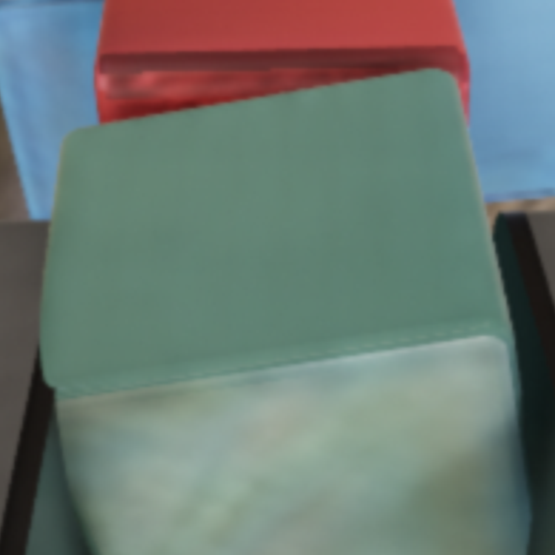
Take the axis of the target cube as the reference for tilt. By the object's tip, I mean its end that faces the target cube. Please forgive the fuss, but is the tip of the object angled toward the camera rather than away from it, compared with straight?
Yes

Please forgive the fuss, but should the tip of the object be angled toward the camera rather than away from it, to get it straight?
No

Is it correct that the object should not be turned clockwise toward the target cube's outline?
No

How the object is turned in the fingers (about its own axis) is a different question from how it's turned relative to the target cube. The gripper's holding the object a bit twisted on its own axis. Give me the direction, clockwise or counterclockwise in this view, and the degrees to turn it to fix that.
Clockwise, 10.2°

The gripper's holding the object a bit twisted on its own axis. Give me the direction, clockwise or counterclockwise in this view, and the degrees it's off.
Counterclockwise, 10.2°
